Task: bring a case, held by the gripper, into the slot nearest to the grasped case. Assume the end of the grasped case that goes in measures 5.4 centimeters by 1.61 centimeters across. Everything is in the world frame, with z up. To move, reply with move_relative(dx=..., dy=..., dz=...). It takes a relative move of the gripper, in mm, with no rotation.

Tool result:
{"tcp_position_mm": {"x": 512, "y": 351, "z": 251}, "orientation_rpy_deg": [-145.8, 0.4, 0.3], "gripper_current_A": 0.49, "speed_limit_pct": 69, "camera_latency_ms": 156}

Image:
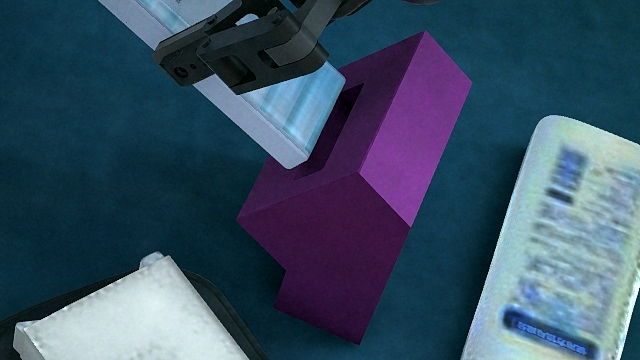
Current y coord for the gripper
351 mm
